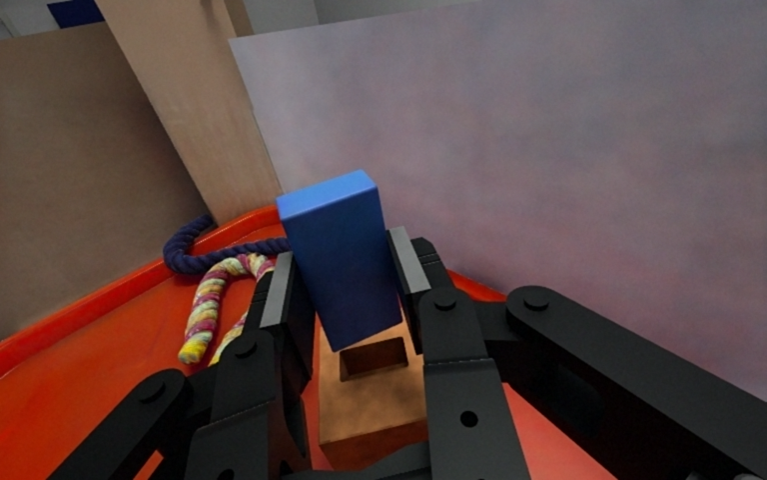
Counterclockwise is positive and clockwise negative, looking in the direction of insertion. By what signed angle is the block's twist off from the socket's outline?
+14°
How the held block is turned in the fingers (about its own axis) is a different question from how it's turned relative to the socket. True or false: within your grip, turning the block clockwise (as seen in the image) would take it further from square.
False
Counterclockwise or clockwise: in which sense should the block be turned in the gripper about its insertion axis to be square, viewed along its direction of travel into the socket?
Clockwise
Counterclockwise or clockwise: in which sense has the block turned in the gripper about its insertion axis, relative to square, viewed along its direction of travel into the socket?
Counterclockwise
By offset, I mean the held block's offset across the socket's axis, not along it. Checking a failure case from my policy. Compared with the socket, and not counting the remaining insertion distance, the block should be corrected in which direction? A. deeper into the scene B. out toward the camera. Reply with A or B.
A
